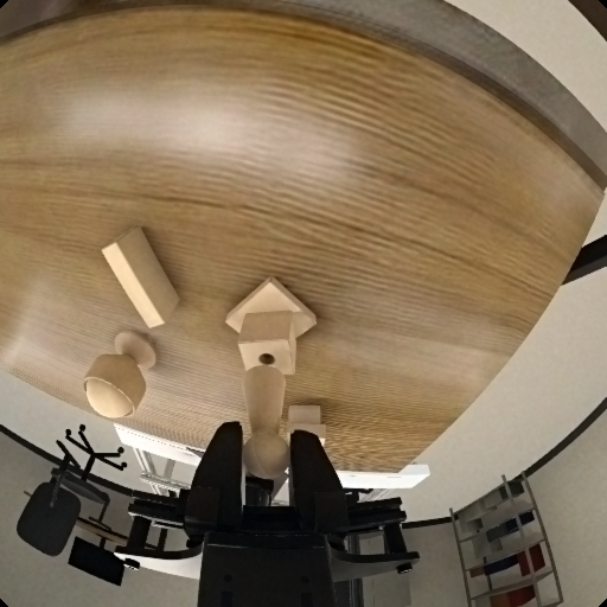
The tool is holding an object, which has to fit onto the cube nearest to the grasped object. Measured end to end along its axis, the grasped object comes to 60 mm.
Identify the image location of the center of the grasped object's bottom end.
(263, 382)
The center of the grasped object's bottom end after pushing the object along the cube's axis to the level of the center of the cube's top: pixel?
(266, 359)
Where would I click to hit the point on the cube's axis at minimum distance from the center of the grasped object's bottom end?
(263, 382)
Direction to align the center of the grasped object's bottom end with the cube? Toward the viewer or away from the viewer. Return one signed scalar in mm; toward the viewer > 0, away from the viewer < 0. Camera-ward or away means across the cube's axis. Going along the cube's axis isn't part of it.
0
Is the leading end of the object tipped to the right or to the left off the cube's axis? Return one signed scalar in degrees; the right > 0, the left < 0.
-6
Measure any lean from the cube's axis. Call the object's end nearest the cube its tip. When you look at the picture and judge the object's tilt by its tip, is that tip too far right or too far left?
The tip is too far left.
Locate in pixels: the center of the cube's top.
(266, 359)
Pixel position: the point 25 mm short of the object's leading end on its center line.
(264, 414)
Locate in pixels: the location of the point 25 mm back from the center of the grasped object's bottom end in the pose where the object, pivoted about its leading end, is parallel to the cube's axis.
(258, 419)
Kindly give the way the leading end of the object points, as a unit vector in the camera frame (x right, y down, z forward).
[-0.13, -0.40, 0.91]
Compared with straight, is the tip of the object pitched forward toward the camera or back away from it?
The tip is pitched back away from the camera.
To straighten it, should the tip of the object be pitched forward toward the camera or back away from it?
The tip should be pitched forward toward the camera.
